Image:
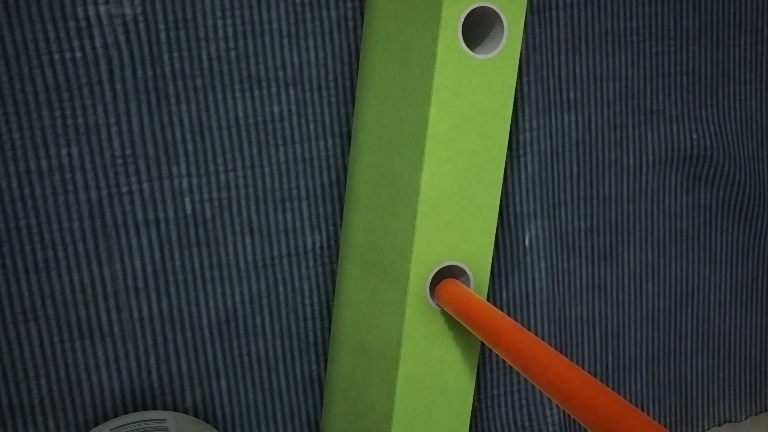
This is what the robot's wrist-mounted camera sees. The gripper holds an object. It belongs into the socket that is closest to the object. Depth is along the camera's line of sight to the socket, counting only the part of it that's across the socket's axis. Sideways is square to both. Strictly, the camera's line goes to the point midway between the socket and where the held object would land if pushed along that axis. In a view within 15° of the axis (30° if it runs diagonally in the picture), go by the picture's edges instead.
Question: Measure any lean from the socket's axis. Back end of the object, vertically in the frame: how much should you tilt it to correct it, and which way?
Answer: 2.6°, up

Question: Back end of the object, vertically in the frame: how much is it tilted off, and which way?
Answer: 2.6°, down

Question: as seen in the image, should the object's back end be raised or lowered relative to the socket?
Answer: it should be raised.

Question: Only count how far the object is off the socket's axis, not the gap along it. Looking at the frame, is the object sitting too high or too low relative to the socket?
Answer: Too low

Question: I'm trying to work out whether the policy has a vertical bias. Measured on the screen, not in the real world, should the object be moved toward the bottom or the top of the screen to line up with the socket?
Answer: Top

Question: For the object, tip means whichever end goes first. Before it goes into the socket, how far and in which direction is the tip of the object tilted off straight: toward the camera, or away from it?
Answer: 3.7° away from the camera

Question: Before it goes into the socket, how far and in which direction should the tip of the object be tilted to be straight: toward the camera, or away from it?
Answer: 3.7° toward the camera

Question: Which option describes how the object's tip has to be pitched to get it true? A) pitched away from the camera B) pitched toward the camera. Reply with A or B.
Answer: B
